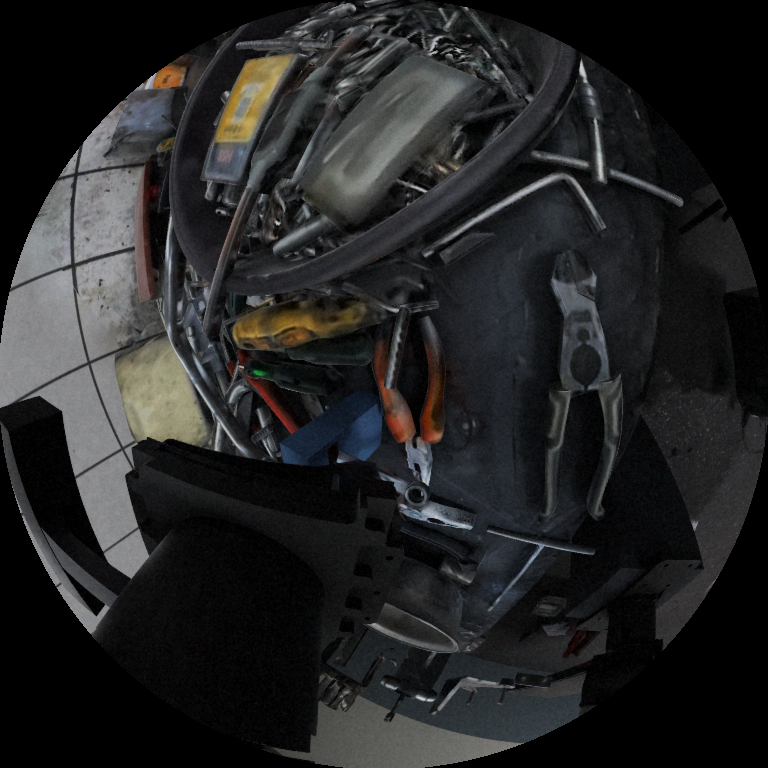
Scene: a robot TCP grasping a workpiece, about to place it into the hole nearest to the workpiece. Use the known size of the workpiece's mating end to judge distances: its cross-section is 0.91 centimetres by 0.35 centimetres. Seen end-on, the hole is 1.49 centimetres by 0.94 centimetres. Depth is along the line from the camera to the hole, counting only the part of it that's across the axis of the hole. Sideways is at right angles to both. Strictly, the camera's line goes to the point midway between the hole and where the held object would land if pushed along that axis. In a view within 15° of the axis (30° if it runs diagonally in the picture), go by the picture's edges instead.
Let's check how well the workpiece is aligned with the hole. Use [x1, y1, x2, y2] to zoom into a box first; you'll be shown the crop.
[290, 390, 390, 490]
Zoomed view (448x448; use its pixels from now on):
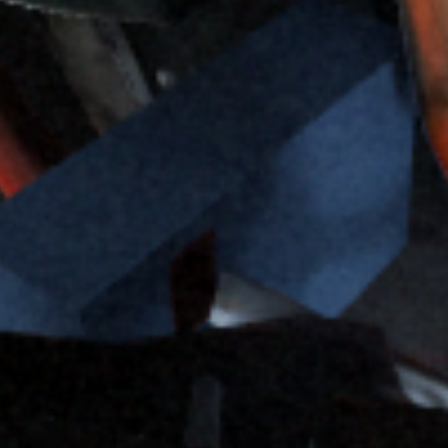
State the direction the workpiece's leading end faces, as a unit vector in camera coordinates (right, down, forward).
[-0.88, -0.33, 0.35]
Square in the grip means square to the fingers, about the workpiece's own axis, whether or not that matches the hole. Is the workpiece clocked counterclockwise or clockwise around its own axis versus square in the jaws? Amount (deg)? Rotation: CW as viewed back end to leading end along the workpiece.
Hard to tell from this view: somewhere between 24 degrees clockwise and 11 degrees counterclockwise. I'd look again from closer, or from another side.
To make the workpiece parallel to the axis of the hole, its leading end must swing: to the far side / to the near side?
Far side
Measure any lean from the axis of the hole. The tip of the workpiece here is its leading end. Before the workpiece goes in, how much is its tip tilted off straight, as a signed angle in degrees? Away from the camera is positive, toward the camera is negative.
-5°
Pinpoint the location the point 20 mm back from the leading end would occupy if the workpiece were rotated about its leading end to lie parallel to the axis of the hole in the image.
(330, 348)
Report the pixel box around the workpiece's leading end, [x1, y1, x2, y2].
[208, 266, 233, 323]
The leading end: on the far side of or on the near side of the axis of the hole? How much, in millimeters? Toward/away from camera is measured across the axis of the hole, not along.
5 mm to the far side
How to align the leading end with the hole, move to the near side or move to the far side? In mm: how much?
5 mm to the near side
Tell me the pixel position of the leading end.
(221, 295)
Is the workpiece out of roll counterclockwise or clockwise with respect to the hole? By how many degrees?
Hard to tell from this view: somewhere between 31 degrees clockwise and 4 degrees counterclockwise. A closer look or another angle would help.
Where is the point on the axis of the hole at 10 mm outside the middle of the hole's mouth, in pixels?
(247, 314)
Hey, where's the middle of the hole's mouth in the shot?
(194, 287)
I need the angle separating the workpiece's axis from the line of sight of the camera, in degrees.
67
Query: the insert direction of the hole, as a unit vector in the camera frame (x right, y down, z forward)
[-0.86, -0.27, 0.42]
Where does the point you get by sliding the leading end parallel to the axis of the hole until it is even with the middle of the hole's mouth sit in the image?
(209, 289)
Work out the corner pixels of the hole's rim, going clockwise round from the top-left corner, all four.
(171, 266), (211, 233), (215, 306), (178, 340)
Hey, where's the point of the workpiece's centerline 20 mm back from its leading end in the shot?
(333, 353)
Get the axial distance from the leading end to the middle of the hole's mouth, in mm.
2
